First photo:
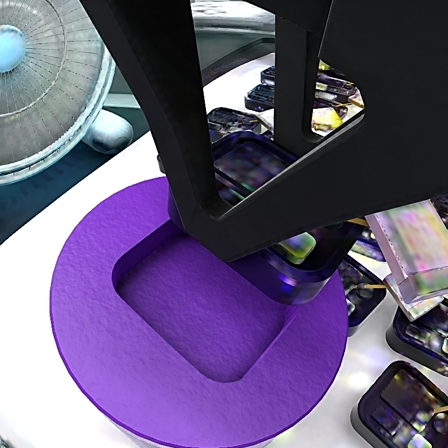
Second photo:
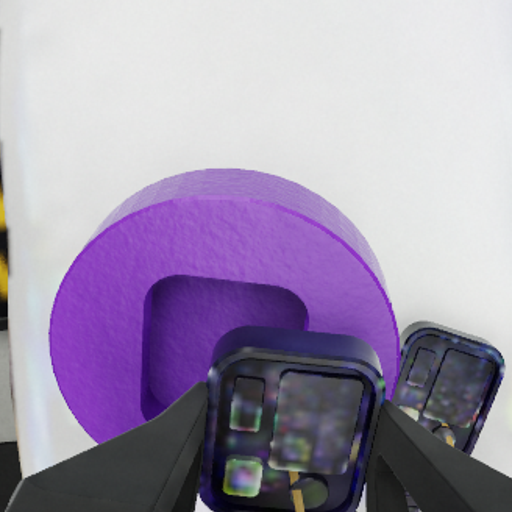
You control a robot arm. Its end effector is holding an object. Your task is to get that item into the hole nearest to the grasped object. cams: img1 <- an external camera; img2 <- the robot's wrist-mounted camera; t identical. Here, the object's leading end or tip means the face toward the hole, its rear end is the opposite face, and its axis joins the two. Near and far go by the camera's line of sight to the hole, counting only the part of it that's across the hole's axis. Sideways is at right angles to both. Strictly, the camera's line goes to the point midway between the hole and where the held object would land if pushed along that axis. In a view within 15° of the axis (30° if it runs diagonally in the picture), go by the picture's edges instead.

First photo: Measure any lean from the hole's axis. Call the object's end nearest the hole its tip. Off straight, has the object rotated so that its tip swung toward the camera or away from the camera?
Toward the camera
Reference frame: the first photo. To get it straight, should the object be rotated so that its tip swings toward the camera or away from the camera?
Away from the camera
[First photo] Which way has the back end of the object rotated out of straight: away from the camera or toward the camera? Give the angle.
Away from the camera, 2°
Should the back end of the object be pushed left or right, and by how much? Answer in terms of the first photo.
Right, 3°
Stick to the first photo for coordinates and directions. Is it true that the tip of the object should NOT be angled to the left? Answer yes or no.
no
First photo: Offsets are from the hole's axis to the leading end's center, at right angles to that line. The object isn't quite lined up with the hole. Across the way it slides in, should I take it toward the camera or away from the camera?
toward
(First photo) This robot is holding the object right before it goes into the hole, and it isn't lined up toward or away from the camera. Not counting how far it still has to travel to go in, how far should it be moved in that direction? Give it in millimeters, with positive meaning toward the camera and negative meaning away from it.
+17.1 mm
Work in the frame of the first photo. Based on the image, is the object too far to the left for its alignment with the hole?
No
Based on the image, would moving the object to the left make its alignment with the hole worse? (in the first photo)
No
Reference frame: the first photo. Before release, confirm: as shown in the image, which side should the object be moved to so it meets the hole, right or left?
Left
